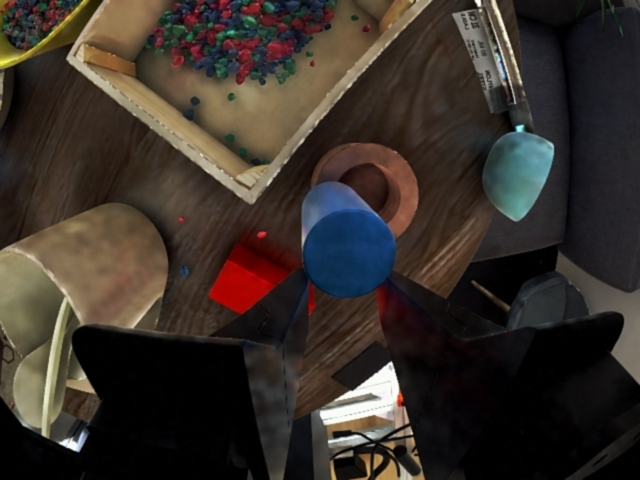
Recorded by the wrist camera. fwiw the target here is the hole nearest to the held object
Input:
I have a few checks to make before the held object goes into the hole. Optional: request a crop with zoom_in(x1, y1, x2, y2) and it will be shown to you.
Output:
zoom_in(200, 100, 430, 330)
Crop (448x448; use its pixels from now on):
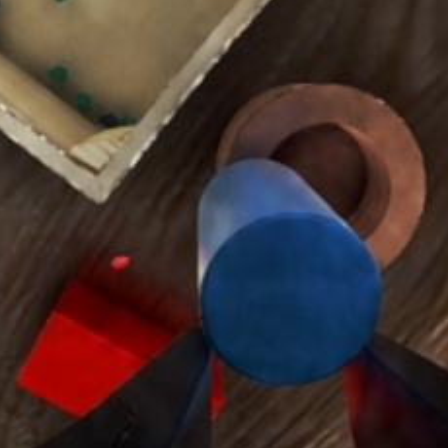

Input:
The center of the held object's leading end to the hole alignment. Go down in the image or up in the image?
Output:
Up

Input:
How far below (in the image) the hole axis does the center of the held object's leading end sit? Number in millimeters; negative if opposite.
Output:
6.0

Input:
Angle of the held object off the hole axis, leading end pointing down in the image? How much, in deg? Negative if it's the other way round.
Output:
-1
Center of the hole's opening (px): [327, 190]
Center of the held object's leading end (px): [256, 216]
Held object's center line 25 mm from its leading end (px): [268, 243]
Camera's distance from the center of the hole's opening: 15.5 cm
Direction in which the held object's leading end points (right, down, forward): [-0.06, -0.32, 0.95]
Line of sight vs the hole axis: 16 deg
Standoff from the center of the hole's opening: 3.6 mm
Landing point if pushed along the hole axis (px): [255, 213]
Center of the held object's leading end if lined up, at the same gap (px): [330, 192]
